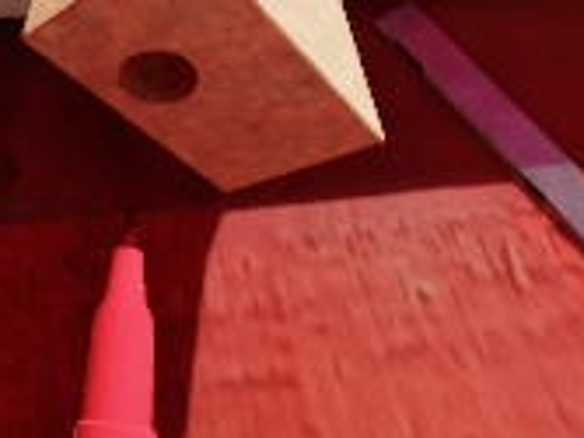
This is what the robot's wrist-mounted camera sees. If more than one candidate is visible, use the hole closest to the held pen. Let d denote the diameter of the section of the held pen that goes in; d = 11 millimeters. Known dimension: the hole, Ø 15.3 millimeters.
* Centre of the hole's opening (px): (157,78)
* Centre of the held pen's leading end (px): (131,204)
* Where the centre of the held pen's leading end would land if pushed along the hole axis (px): (138,102)
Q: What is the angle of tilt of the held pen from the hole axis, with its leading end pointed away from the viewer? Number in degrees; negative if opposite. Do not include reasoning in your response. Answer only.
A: -5
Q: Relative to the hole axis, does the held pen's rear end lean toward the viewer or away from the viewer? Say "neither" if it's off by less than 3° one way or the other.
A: Away
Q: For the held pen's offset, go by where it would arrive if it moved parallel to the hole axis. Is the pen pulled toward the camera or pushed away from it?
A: pushed
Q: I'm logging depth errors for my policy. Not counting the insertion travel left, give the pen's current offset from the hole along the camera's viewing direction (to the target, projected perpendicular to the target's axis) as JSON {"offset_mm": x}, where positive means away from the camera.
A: {"offset_mm": 7.3}
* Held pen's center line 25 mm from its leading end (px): (119,374)
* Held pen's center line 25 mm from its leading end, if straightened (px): (120,370)
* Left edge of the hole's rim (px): (116,76)
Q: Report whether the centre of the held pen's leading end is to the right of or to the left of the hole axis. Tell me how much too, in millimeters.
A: Left, 3.4 mm
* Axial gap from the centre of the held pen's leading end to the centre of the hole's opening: 22.3 mm
